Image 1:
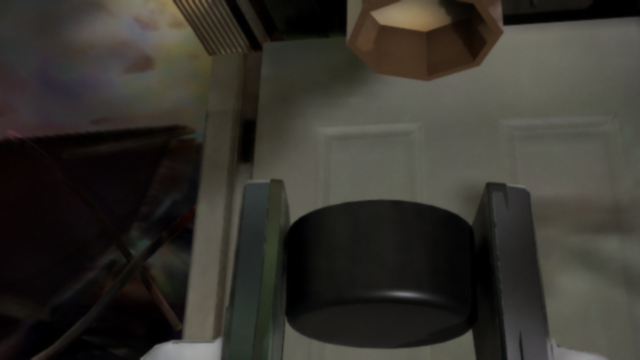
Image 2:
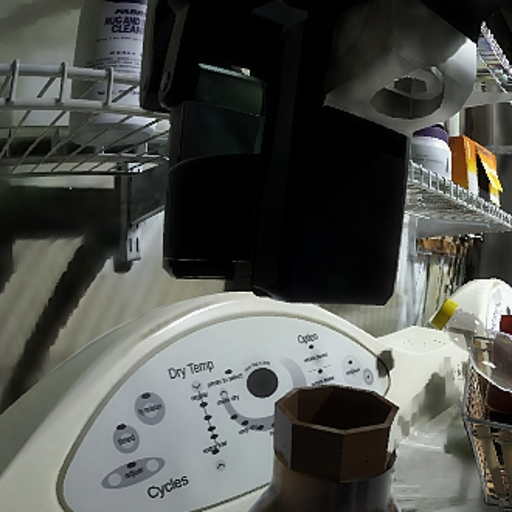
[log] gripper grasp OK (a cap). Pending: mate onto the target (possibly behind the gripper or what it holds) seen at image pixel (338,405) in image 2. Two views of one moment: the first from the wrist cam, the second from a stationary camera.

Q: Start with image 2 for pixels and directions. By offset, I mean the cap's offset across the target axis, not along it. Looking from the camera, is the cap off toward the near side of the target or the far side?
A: Near side

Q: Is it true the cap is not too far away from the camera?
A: Yes
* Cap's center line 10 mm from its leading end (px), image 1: [380, 294]
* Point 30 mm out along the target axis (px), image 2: [348, 252]
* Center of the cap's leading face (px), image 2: [252, 257]
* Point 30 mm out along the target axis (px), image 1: [429, 206]
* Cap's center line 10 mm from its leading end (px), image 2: [255, 200]
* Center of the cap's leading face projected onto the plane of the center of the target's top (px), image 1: [379, 91]
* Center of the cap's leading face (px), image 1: [379, 236]

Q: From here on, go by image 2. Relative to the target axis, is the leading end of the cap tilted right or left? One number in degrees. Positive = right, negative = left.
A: -1
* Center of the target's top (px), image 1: [423, 38]
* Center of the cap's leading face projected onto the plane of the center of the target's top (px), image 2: [251, 410]
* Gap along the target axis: 28.6 mm
